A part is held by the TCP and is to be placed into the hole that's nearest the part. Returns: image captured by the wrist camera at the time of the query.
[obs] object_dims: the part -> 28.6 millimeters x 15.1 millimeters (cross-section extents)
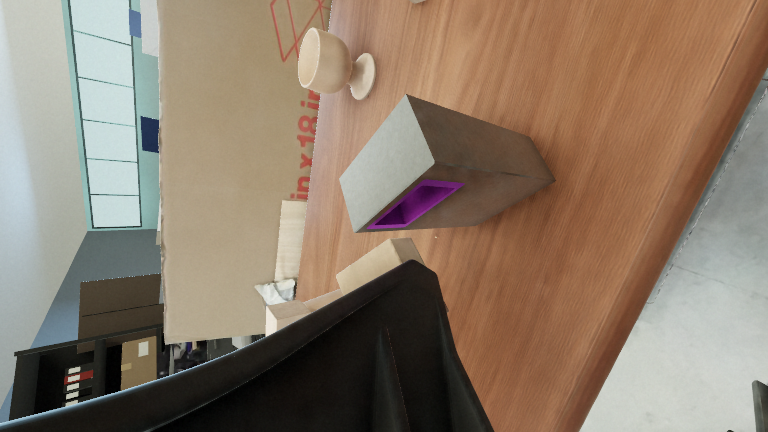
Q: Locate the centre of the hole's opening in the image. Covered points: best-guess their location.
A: (412, 207)

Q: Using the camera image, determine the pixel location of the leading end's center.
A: (372, 256)

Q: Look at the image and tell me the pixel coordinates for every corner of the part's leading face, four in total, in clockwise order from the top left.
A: (334, 275), (388, 237), (411, 236), (360, 270)

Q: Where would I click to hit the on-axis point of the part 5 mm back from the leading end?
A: (378, 268)

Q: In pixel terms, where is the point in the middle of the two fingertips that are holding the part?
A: (390, 285)

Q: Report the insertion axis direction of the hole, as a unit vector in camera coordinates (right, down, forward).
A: [-0.29, -0.89, 0.35]

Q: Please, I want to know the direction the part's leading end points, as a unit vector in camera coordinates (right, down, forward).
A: [-0.42, -0.85, 0.32]

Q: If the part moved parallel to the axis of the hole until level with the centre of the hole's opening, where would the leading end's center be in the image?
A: (362, 220)

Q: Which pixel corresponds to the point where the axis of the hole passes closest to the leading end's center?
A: (425, 241)

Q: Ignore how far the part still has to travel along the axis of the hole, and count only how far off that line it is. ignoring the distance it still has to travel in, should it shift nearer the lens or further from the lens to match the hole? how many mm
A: further from the lens, 4.5 mm

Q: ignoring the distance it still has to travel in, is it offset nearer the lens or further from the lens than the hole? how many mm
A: nearer the lens, 4.5 mm

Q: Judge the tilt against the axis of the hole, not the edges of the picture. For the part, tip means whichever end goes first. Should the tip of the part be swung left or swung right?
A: It should be swung right.

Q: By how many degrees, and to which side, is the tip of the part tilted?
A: 8.1° to the left

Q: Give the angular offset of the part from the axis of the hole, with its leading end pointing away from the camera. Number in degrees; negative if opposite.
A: -1.8

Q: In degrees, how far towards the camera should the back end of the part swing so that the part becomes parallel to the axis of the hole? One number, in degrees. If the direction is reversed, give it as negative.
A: 1.8

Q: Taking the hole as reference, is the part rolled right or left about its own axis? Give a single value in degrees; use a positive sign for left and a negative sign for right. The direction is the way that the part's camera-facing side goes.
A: -16.1

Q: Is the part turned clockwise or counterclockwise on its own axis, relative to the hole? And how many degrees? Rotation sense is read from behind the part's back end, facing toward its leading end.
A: 16.1° clockwise

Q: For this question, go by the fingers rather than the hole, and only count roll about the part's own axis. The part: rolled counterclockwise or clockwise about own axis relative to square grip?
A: Clockwise
